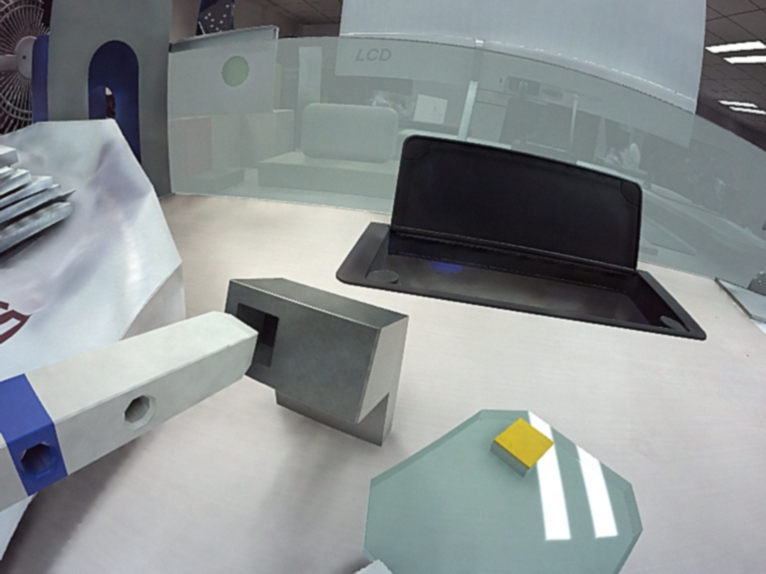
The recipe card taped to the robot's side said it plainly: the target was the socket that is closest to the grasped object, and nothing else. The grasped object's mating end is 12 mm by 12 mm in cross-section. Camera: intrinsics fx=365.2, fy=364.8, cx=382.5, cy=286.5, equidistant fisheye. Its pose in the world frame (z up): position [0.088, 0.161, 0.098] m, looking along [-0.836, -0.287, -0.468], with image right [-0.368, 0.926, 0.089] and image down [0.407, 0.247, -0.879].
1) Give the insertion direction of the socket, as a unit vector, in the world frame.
[-0.92, 0.00, -0.39]
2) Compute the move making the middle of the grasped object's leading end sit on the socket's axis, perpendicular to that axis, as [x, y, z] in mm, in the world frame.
[-0.5, 1.5, 1.1]
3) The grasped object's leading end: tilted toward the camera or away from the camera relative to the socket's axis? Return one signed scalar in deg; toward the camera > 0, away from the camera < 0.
4
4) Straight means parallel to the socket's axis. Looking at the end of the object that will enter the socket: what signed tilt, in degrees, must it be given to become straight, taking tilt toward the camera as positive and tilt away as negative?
-4°
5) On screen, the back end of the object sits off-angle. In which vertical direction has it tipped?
Down
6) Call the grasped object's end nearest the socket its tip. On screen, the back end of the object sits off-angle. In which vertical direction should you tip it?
Up
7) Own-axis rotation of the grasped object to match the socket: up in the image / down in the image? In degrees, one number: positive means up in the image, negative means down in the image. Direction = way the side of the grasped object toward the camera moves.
11
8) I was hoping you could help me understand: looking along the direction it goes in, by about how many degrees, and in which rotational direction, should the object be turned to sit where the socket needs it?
11° counterclockwise
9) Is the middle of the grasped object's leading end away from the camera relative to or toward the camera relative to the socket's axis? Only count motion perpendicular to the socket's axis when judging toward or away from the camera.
Away
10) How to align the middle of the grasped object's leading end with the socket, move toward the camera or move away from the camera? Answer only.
Toward
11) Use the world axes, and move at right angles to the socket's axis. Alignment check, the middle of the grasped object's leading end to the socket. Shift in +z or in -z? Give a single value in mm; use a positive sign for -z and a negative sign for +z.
-1
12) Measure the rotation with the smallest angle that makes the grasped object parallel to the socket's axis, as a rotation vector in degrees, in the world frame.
[0, -8, 0]
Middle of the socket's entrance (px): [253, 334]
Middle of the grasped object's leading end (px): [240, 339]
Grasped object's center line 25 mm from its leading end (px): [158, 375]
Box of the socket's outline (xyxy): [231, 302, 279, 368]
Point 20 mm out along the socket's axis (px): [193, 348]
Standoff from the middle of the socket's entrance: 3 mm
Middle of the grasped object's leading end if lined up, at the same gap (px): [246, 336]
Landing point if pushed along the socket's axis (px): [248, 337]
